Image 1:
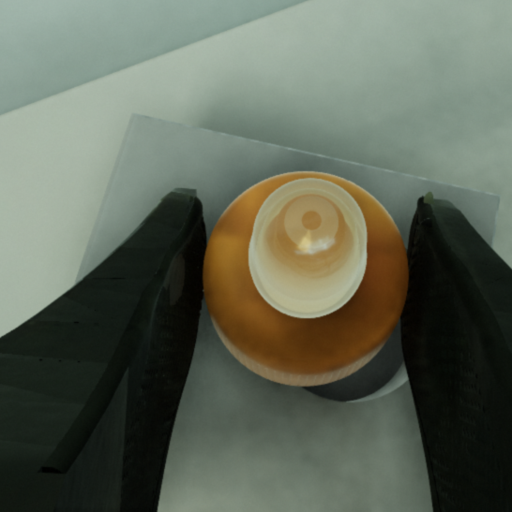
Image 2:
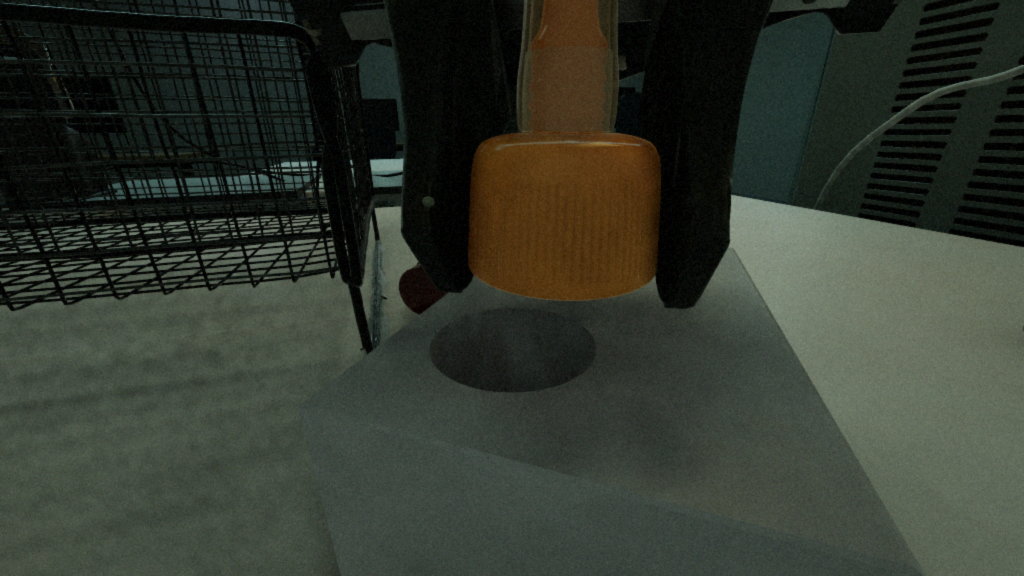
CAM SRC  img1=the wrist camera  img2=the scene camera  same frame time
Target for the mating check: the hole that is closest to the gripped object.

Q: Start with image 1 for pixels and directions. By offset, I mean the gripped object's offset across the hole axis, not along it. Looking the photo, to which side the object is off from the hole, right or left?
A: Left
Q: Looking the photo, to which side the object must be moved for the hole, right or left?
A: Right
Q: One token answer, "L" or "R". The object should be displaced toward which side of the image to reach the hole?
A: R
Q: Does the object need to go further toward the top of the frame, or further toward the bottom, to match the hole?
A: Further toward the bottom
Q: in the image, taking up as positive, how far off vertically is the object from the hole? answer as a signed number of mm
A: +2.0 mm
